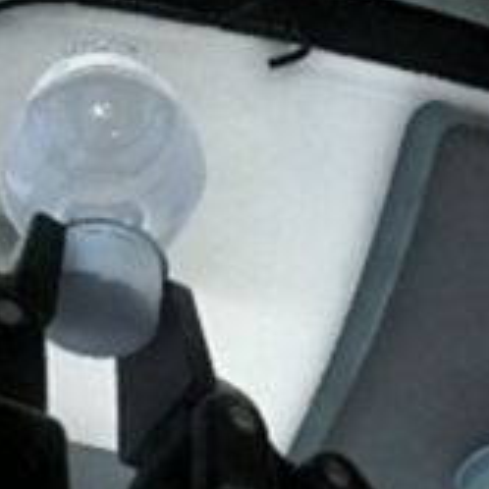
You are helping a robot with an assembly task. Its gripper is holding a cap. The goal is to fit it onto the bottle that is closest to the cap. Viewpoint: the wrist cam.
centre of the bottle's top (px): (102, 215)
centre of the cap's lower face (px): (104, 263)
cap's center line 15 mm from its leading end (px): (92, 314)
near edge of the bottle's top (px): (102, 172)
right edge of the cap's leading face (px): (168, 269)
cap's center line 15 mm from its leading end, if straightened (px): (104, 298)
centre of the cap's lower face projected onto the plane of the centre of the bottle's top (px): (103, 209)
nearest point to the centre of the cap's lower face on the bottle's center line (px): (102, 270)

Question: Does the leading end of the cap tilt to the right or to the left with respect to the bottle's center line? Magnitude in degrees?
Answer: right, 9°

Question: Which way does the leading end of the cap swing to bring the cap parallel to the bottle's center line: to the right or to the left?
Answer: left

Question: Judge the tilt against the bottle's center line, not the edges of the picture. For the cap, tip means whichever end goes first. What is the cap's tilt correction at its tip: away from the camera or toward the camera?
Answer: The tip needs 16° away from the camera.

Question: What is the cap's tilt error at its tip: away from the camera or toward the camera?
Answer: The tip is off by 16° toward the camera.

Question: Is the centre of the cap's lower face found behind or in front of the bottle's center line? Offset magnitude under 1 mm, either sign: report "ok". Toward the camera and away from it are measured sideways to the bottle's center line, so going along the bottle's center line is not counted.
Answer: in front

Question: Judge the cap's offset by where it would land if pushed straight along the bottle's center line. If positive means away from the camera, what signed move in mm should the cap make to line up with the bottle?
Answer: +1.6 mm
